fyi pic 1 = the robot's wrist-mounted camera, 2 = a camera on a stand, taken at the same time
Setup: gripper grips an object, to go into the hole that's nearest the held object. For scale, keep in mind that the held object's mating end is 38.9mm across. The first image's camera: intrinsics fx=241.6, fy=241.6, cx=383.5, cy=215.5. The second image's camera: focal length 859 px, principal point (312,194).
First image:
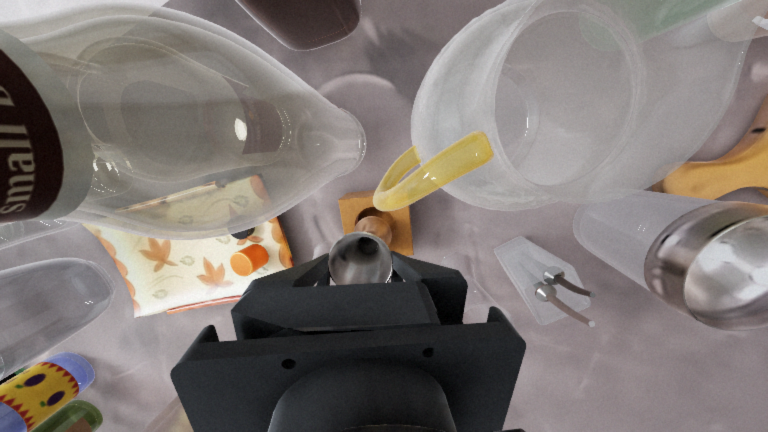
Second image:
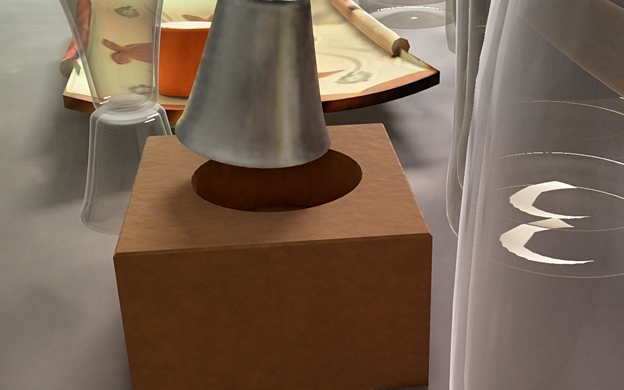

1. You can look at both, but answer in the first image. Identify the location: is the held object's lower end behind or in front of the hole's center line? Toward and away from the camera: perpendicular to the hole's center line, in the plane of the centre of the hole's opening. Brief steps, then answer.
The first image: leading end at (372,234), hole at (374,226)
The second image: leading end at (253,135), hole at (276,174)
Let g be the gap along the axis, d the offset away from the first image's camera, and s the offset to the right in the first image
s ≈ 0.6 mm
In the first image it looks 8.7 mm out along the axis: 0.34 g + 0.94 d = 8.7
In the second image it looks 10.1 mm out along the axis: 0.92 g + 0.17 d - 0.35 s = 10.1
Solving: g = 10.2 mm, d = 5.6 mm
=> Behind
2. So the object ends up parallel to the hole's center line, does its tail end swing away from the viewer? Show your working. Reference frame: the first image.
If it were straight, the object would be seen about 22° from end-on
It's seen about 14° from end-on
Its tail end leans 22 - 14 = 8° toward the viewer, so its leading end points away from the viewer
=> Yes
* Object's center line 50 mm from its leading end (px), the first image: (366,248)
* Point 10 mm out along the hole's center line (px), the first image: (373,229)
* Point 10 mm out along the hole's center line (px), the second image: (274,138)
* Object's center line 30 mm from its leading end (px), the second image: (263,18)
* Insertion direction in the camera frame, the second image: [0.03, 0.91, 0.42]
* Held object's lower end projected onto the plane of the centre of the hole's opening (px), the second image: (255,173)
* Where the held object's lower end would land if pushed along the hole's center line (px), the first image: (373,231)
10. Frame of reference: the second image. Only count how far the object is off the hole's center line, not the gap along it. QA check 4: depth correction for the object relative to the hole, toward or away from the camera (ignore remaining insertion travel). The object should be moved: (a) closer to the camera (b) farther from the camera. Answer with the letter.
a
